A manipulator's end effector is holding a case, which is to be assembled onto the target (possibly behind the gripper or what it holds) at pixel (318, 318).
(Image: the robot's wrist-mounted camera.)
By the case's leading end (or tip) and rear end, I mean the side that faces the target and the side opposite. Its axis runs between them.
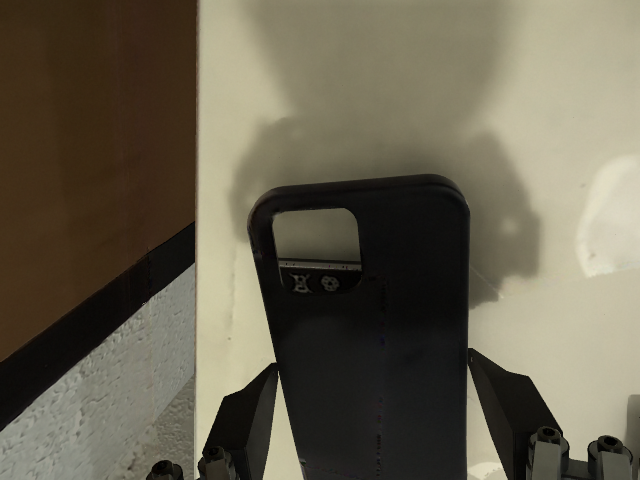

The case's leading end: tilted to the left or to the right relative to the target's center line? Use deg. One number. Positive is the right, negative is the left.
-16
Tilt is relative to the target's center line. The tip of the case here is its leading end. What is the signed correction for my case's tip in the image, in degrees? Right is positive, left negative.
16°
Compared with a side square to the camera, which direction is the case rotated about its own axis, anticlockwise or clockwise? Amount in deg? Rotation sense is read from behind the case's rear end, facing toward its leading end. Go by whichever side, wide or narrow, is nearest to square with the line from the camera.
2° anticlockwise
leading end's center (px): [371, 356]
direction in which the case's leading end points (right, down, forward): [0.05, -0.48, 0.87]
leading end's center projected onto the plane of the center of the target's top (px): [380, 332]
